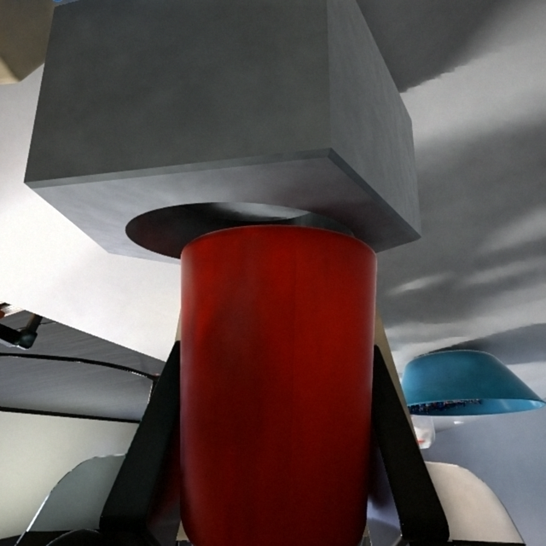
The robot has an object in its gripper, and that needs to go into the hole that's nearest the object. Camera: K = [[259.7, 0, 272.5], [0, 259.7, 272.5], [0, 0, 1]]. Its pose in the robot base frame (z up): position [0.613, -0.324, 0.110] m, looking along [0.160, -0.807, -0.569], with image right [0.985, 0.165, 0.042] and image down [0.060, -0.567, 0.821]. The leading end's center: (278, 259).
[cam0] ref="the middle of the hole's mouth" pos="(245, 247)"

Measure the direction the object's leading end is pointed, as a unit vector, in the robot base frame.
[0.00, 0.37, -0.93]
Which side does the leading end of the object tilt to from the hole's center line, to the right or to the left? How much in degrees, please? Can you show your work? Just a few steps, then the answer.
Leading end at (278, 259)
50 mm back along its center line: (273, 482)
If it were straight, that would be at (276, 474)
The difference has a component of 4.3 px to the left
At about 4.5 px/mm, that's 4.3 / 4.5 = 1.0 mm
Its back end leans asin(1.0 / 50) = 1° that way, so its leading end points to the right
Final answer: 1 deg right
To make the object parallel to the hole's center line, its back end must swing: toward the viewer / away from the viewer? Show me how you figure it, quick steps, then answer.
Leading end at (278, 259)
50 mm back along its center line: (273, 482)
If it were straight, that would be at (276, 474)
The difference has a component of 9.4 px toward the viewer
At about 2.79 px/mm, that's 9.4 / 2.79 = 3.4 mm
Its back end leans asin(3.4 / 50) = 4° that way, so its leading end points away from the viewer
Final answer: Away
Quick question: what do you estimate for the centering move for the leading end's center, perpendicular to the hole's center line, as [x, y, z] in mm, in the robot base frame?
[-8.6, 0.1, 0.3]
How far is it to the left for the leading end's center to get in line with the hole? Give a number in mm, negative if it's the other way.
8.5
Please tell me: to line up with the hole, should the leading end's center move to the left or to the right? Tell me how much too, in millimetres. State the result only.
8.5 mm left
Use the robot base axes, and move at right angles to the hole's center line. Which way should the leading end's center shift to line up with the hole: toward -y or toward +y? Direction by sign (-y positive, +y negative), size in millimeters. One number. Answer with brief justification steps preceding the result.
Move to the right ≈ -8.5 mm, along [0.99, 0.12, 0.03]
Move away from the viewer ≈ -1.3 mm, along [0.12, -0.89, -0.43]
y: -8.5 × 0.12 + -1.3 × -0.89 = 0.1 mm
Final answer: -0.1
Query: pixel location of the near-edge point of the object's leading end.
(287, 221)
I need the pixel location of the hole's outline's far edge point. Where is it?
(249, 266)
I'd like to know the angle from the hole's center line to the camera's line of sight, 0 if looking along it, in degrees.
75
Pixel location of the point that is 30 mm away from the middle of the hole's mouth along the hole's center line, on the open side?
(241, 370)
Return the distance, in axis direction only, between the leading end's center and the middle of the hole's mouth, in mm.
2.8
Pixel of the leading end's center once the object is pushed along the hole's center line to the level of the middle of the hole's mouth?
(278, 249)
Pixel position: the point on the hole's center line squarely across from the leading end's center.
(244, 258)
